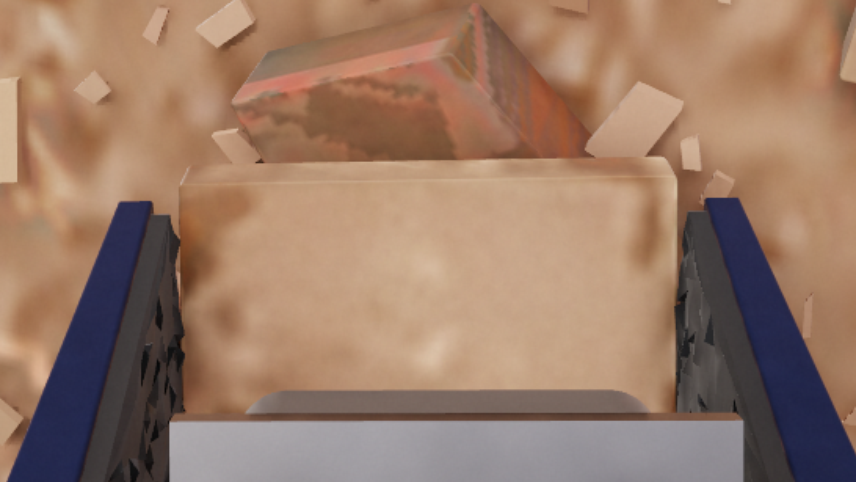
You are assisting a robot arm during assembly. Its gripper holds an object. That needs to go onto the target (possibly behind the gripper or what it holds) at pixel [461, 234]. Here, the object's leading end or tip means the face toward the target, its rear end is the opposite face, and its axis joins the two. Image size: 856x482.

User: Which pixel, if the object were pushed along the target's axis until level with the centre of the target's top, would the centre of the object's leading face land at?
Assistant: (456, 237)
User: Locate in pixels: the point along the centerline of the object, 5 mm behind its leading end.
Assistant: (427, 318)
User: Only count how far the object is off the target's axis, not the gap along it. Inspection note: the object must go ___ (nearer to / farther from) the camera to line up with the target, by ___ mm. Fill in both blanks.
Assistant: Nearer to, 0.7 mm
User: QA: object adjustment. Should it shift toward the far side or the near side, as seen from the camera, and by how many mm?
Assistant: Near side, 0.7 mm
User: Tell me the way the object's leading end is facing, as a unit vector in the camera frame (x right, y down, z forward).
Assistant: [0.01, -0.25, 0.97]
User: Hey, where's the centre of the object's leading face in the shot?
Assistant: (427, 303)
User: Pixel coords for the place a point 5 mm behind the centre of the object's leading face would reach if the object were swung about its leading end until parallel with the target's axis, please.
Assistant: (416, 328)
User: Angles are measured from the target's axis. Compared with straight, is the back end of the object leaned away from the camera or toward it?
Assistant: Toward the camera
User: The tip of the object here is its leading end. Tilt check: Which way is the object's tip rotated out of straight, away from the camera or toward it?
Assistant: The tip is rotated 20° away from the camera.
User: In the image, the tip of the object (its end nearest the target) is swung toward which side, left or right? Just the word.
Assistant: left
